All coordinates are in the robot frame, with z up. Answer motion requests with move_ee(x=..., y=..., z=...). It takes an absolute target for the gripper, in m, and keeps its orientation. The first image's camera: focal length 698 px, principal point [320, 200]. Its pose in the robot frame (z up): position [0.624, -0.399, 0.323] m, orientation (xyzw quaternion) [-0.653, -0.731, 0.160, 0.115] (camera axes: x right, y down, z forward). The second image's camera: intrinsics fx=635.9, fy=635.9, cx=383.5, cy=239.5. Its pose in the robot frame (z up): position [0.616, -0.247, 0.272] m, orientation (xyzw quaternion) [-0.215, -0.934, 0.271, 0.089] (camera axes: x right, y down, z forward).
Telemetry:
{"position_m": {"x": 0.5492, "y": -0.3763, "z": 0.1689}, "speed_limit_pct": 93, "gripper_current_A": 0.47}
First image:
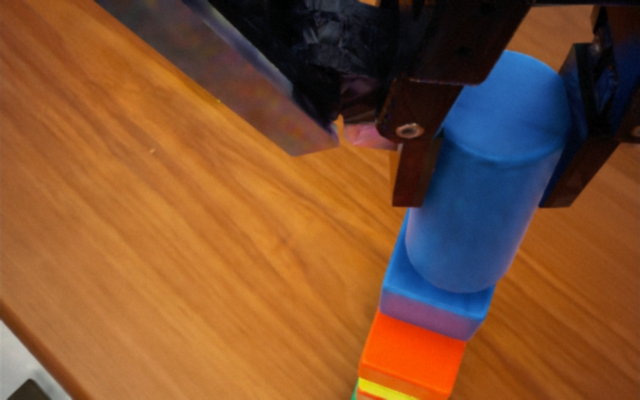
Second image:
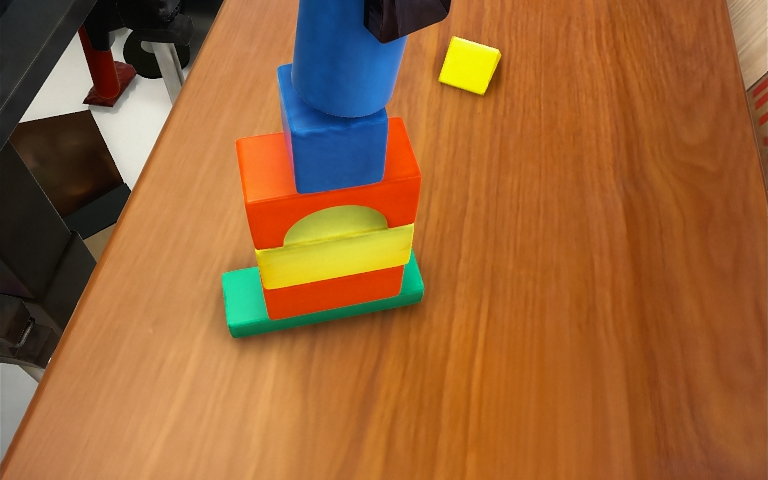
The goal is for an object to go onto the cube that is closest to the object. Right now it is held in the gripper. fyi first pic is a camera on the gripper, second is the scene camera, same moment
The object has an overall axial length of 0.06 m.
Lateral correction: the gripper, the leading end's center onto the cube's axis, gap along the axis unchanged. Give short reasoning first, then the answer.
Now at {"x": 0.5492, "y": -0.3763, "z": 0.1689}
Move by {"x": 0.0025, "y": -0.0025, "z": 0.0000}
x: 0.5492 + 0.0025 = 0.5517
y: -0.3763 - 0.0025 = -0.3788
z: 0.1689 + 0.0000 = 0.1689
So: move_ee(x=0.5517, y=-0.3788, z=0.1689)
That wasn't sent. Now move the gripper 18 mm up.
move_ee(x=0.5492, y=-0.3763, z=0.1869)
